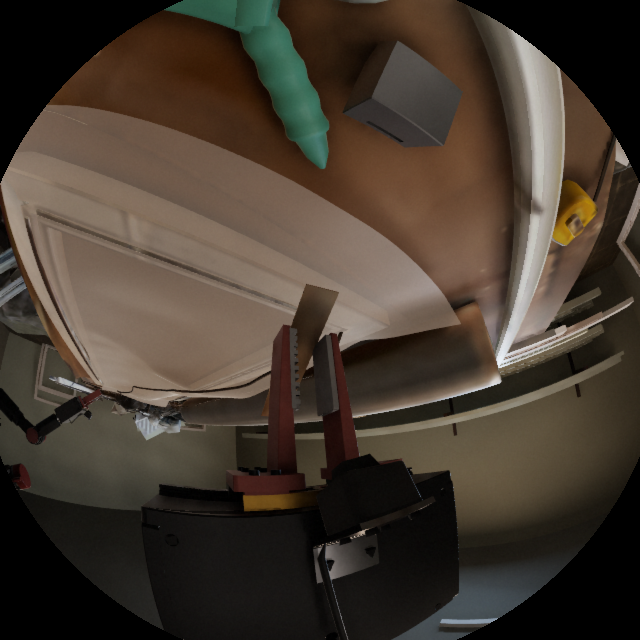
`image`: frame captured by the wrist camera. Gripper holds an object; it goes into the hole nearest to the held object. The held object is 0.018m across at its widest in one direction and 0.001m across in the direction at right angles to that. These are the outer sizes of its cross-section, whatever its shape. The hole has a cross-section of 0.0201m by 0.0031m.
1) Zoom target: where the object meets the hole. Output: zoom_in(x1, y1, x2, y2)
zoom_in(210, 90, 530, 410)
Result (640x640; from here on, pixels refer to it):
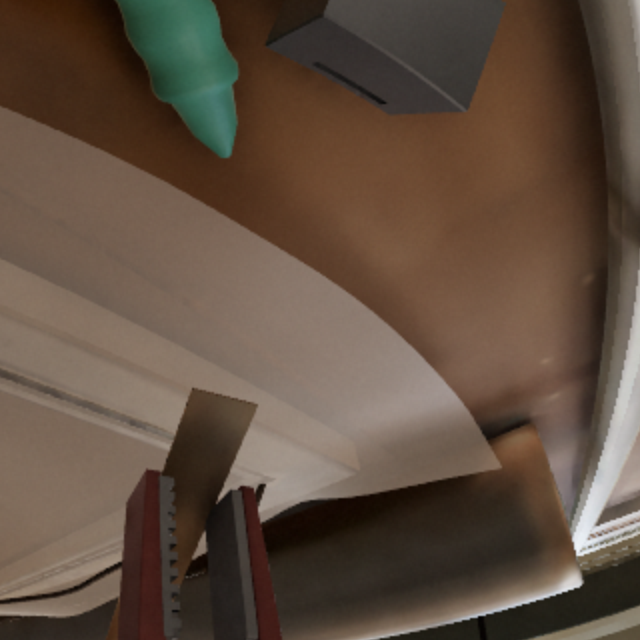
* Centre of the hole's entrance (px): (350, 83)
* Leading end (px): (226, 396)
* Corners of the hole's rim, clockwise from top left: (311, 64), (317, 61), (388, 103), (380, 104)
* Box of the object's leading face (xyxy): [192, 387, 258, 405]
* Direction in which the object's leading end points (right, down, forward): [0.35, -0.83, -0.43]
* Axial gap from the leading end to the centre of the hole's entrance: 83.6 mm
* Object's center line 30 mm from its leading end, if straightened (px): (188, 492)
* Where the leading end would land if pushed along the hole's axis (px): (351, 84)
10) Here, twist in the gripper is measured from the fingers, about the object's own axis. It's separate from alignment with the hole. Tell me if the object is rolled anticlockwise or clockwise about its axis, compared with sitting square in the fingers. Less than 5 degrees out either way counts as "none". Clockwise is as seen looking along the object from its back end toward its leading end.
none
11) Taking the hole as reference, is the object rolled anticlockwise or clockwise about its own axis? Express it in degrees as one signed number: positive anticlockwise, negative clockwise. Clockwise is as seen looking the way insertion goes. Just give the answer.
3
